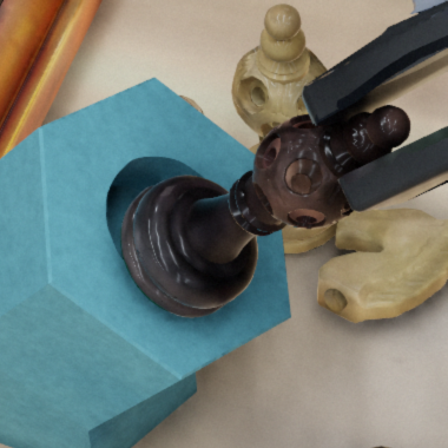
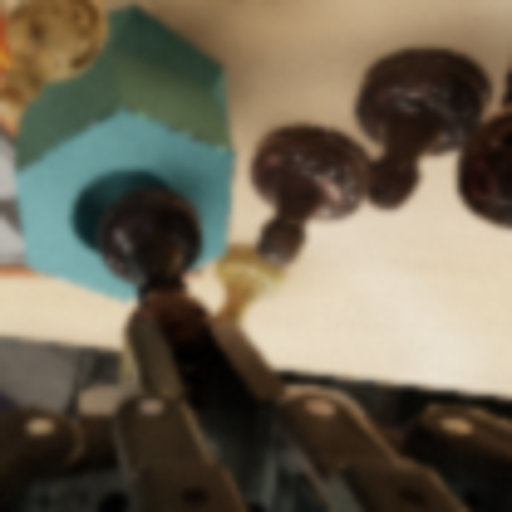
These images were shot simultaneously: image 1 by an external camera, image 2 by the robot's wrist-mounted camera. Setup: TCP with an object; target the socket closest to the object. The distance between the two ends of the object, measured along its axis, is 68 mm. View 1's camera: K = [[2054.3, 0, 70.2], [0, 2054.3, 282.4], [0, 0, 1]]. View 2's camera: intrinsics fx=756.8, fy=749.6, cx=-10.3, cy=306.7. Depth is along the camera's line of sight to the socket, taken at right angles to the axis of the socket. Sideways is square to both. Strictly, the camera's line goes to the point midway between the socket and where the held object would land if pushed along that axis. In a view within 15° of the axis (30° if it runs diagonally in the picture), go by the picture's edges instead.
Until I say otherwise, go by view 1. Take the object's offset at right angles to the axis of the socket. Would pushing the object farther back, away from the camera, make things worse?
No

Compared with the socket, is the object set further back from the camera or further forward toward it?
Further forward

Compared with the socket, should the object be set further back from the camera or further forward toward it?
Further back

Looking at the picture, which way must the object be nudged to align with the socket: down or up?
Up

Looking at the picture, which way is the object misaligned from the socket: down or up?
Down

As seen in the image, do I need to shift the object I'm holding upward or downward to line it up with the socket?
upward
